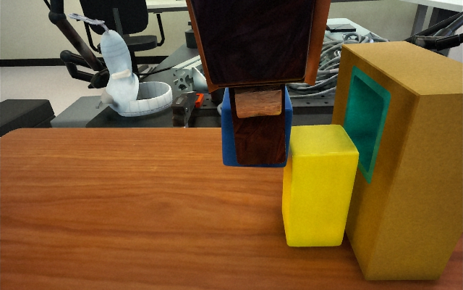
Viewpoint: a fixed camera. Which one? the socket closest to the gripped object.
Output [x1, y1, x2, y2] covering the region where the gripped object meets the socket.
[183, 0, 463, 280]
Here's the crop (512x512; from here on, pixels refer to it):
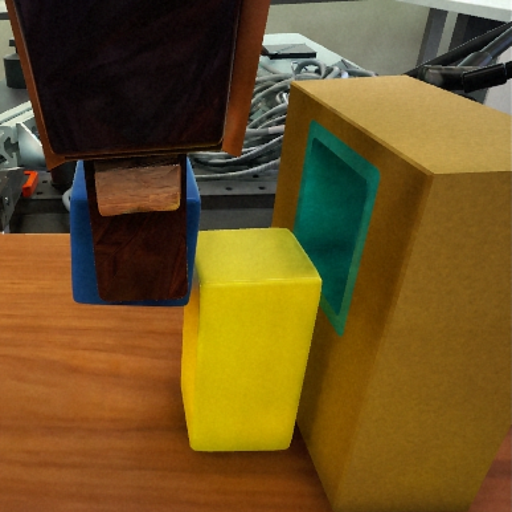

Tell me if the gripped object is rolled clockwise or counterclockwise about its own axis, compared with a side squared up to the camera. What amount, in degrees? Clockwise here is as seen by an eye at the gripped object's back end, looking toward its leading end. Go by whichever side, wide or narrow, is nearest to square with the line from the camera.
clockwise, 28°

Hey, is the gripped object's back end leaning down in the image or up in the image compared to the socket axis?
up

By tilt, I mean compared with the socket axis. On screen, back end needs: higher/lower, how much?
Lower, 4°
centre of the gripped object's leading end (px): (189, 228)
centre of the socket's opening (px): (325, 222)
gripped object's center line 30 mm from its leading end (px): (76, 225)
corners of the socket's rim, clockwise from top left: (313, 135), (369, 182), (338, 318), (294, 250)
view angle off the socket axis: 68°
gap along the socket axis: 35.1 mm
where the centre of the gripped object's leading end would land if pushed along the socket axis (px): (326, 223)
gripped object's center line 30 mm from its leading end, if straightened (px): (76, 232)
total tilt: 4°
